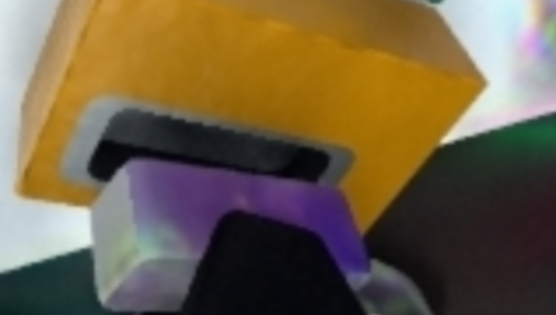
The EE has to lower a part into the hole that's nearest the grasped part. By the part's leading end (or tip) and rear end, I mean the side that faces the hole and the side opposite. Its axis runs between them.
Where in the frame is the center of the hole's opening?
(213, 165)
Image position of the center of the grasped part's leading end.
(221, 192)
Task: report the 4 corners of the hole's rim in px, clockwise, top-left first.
(116, 105), (337, 153), (293, 214), (81, 177)
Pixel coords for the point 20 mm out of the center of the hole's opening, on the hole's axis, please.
(236, 270)
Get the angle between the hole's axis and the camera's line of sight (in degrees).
48
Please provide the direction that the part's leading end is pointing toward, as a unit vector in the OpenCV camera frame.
[-0.20, -0.73, 0.66]
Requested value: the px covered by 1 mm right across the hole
6.2
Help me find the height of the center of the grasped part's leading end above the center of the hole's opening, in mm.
9.5
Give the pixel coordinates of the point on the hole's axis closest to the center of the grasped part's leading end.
(223, 211)
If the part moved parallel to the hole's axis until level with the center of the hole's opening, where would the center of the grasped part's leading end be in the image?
(210, 146)
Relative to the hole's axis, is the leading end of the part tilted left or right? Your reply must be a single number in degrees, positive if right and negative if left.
-1
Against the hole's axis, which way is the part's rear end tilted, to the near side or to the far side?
Far side
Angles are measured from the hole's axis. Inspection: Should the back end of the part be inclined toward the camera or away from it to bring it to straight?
The back end should be inclined 9° toward the camera.
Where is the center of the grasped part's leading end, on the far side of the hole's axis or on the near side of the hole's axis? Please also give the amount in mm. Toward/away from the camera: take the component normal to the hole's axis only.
4.5 mm to the near side
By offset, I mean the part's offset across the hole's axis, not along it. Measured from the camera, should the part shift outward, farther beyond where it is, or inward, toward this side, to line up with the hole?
Outward
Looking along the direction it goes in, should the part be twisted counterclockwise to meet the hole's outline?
Yes.
